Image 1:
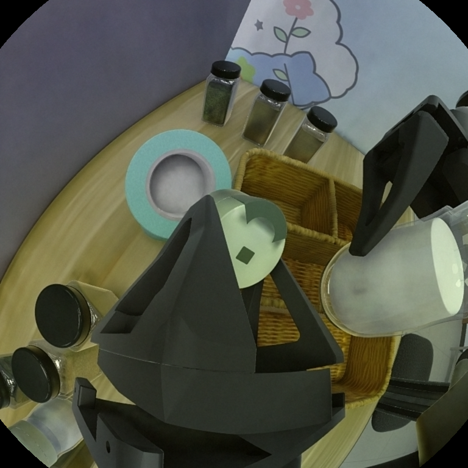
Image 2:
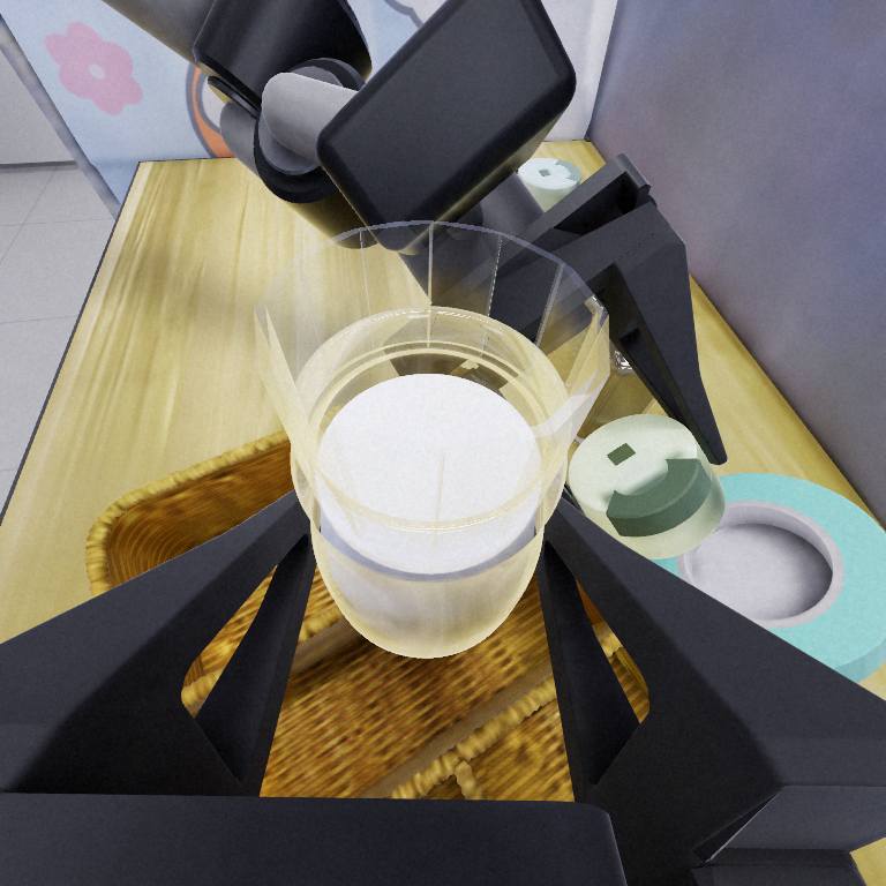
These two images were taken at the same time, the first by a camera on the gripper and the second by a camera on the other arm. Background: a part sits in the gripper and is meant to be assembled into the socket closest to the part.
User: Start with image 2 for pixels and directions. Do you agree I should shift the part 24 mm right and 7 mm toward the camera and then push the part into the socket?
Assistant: Not yet. Tilt the part's back end 4° toward the camera, pivoting on its leading end. Then make that move, and guide it straight in.
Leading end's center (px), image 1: [224, 230]
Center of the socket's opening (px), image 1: [182, 185]
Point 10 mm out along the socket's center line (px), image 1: [185, 186]
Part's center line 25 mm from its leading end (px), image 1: [245, 246]
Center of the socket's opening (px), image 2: [750, 558]
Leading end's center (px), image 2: [652, 502]
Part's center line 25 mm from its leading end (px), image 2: [629, 466]
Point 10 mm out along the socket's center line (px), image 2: [746, 548]
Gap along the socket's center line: 56 mm
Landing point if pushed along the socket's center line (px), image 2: [686, 560]
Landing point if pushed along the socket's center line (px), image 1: [194, 212]
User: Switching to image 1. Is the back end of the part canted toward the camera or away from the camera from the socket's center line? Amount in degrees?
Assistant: Toward, 1°
